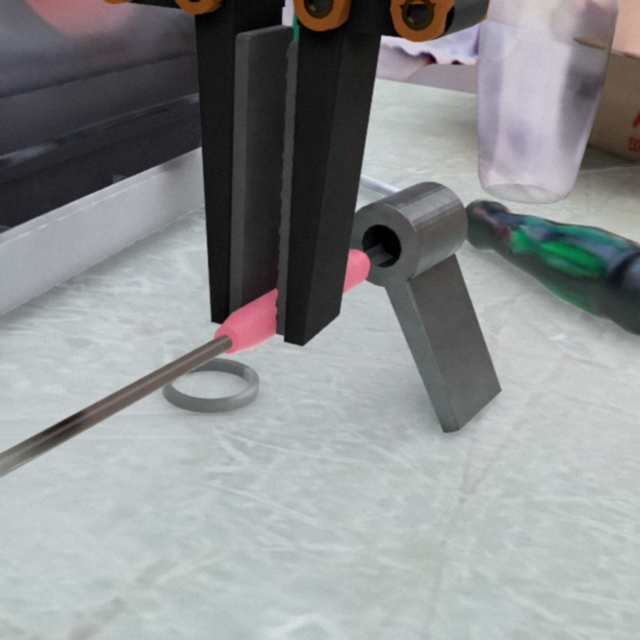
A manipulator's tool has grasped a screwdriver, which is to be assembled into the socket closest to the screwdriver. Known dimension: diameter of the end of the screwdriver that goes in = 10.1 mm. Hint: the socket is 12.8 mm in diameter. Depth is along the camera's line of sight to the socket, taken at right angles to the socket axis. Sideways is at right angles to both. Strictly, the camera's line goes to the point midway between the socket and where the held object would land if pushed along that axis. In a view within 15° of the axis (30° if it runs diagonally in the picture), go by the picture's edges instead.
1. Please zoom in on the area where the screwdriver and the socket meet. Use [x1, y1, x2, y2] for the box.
[310, 180, 420, 290]
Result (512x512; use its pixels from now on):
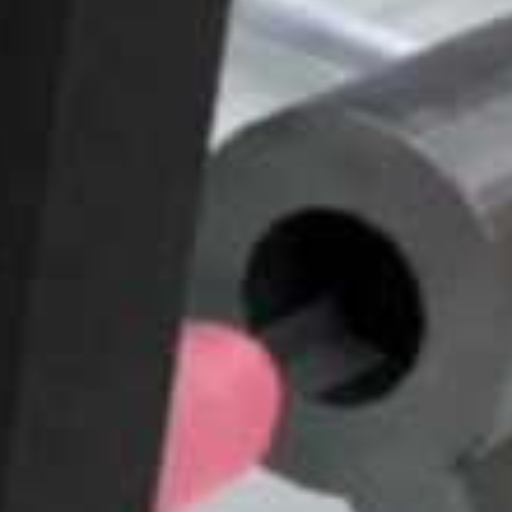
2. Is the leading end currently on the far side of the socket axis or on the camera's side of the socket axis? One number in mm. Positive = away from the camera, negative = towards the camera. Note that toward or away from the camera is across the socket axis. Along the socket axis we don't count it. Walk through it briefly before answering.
Leading end at [226, 386], socket at [332, 308]
Gap along the axis ≈ 12.2 mm
Pushed straight in, it lands at [327, 334]
Its miss has a component of 15.8 px away from the camera
Scale that way ≈ 13.75 px/mm
Offset = 15.8 / 13.75 = 1.1 mm
Answer: 1.1
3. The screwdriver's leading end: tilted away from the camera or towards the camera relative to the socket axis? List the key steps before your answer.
Leading end at [226, 386]
10 mm back along its center line: [156, 424]
If it were straight, that would be at [138, 431]
The difference has a component of 18.4 px towards the camera
At about 14.17 px/mm, that's 18.4 / 14.17 = 1.3 mm
Its back end leans asin(1.3 / 10) = 7° that way, so its leading end points away from the camera
Answer: Away
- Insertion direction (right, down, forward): [0.54, -0.31, 0.78]
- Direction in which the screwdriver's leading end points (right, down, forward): [0.44, -0.27, 0.86]
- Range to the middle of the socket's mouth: 27.2 cm
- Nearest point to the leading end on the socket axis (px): [231, 359]
